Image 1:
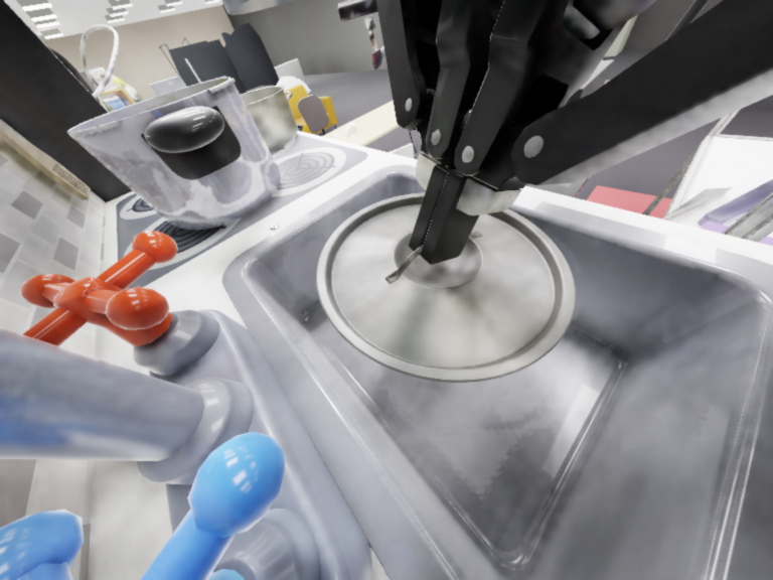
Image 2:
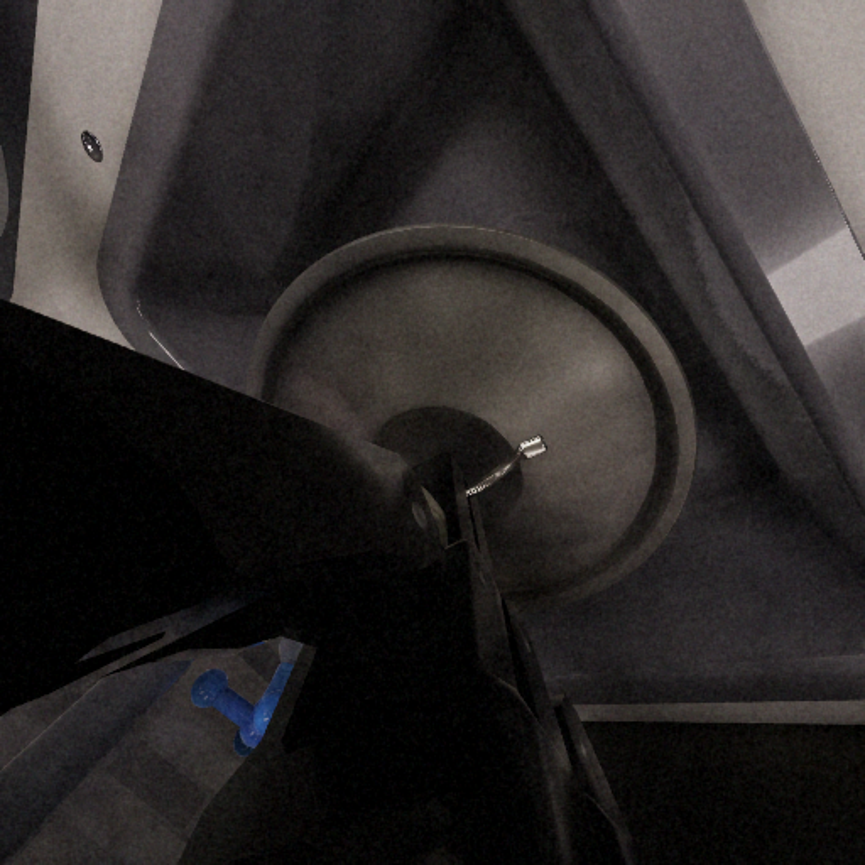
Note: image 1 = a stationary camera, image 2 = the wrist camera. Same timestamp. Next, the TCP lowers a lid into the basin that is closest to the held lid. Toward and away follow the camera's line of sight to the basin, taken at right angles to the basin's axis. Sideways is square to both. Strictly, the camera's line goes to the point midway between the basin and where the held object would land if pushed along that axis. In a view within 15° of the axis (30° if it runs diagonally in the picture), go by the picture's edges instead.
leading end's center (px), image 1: (435, 267)
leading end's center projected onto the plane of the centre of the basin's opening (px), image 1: (435, 275)
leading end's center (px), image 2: (447, 458)
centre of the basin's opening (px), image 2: (447, 444)
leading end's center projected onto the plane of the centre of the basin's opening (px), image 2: (453, 447)
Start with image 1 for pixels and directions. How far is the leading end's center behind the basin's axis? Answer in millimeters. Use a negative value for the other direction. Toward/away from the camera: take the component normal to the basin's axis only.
0
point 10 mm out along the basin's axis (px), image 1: (430, 262)
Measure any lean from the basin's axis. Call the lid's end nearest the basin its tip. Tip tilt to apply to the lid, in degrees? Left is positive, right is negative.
-7°
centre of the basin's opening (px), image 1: (430, 275)
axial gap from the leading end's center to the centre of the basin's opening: 7 mm
